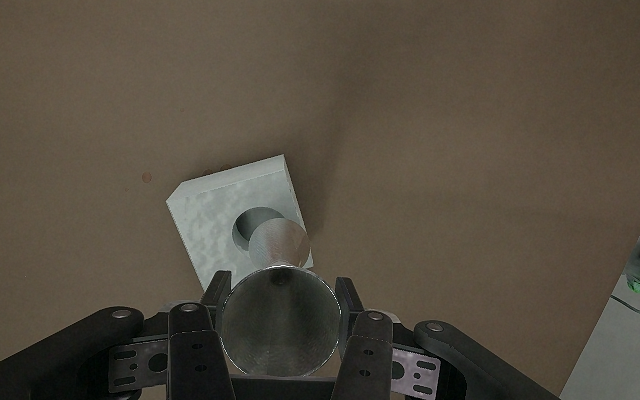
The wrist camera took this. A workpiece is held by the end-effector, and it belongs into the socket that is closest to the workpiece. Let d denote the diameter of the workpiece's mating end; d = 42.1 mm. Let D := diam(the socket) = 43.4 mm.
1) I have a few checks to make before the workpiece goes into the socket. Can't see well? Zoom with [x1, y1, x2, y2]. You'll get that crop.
[90, 60, 430, 400]
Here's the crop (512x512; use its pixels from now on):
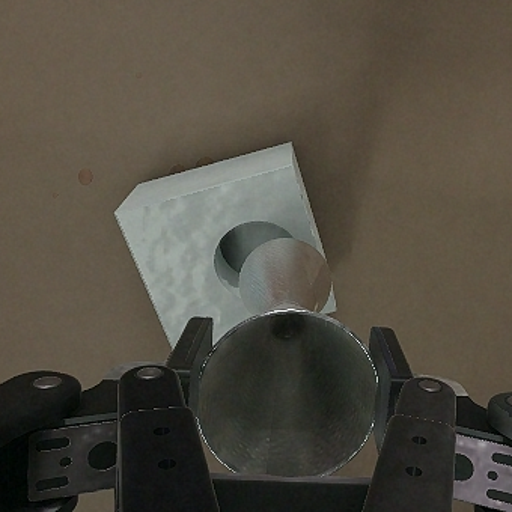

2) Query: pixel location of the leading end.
x=285, y=283

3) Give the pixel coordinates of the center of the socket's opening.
x=258, y=262

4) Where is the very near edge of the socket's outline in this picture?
x=259, y=221

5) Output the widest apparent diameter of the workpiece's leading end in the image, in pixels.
93 px

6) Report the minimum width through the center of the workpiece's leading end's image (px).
89 px

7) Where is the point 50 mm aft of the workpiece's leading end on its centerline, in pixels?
x=286, y=317

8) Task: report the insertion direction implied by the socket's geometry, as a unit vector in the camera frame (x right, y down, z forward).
[-0.11, -0.33, 0.94]

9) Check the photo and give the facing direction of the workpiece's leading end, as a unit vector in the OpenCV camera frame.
[-0.11, -0.13, 0.98]

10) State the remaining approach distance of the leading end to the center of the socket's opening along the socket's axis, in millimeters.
25.7 mm

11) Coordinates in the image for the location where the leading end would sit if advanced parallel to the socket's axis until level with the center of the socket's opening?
x=285, y=260

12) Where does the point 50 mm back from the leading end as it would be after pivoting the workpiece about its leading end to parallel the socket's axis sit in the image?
x=286, y=342

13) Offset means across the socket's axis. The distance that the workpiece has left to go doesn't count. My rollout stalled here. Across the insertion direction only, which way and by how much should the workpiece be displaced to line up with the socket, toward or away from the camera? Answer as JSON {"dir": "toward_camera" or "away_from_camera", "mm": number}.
{"dir": "away_from_camera", "mm": 1.5}

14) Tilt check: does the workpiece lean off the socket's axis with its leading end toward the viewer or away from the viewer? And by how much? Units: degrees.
away, 12°

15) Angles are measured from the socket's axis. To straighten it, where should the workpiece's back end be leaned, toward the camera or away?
It should be leaned away from the camera.

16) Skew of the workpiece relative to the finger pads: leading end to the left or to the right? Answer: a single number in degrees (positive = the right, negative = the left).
-2

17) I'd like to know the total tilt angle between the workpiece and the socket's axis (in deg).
12°
